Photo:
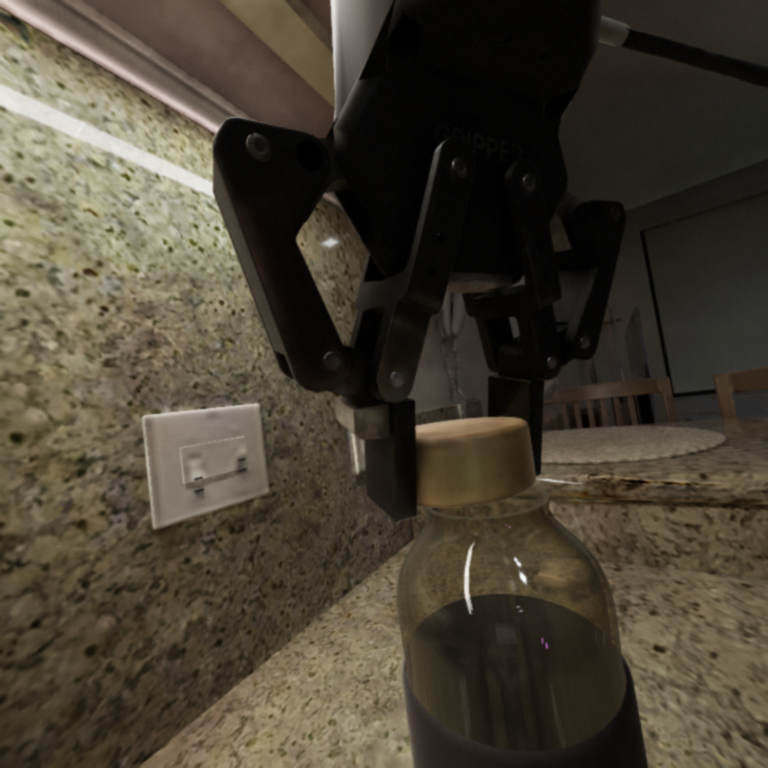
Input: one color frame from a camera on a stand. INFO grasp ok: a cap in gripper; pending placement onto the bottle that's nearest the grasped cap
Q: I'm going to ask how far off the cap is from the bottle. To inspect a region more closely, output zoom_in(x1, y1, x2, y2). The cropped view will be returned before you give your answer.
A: zoom_in(310, 330, 600, 620)
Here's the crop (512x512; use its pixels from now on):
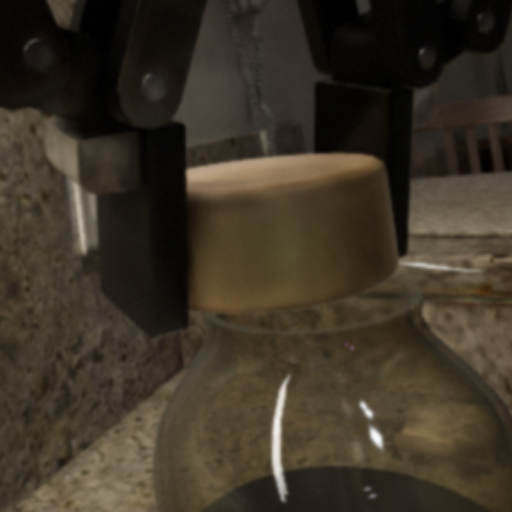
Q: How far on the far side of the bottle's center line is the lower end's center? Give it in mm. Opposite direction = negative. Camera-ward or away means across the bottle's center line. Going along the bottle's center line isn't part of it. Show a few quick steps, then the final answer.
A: Lower end at [267, 273], bottle at [306, 295]
Gap along the axis ≈ 3.3 mm
Pushed straight on, it lands at [269, 290]
Its miss has a component of 7.8 px away from the camera
Scale that way ≈ 1.48 px/mm
Offset = 7.8 / 1.48 = 5.3 mm
So: 5.3
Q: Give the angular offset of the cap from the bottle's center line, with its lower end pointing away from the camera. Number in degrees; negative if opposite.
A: 1
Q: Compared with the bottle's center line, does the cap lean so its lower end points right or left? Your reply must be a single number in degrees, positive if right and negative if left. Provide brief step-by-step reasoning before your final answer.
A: Lower end at [267, 273]
20 mm back along its center line: [253, 175]
If it were straight, that would be at [252, 175]
The difference has a component of 0.9 px right
At about 4.98 px/mm, that's 0.9 / 4.98 = 0.2 mm
Its tail end leans asin(0.2 / 20) = 1° that way, so its lower end points left
So: -1
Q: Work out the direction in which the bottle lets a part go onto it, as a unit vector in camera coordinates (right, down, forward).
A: [0.14, 0.99, -0.05]
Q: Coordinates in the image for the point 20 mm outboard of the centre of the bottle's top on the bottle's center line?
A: [290, 191]
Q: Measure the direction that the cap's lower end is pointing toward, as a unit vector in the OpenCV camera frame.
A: [0.13, 0.99, -0.03]
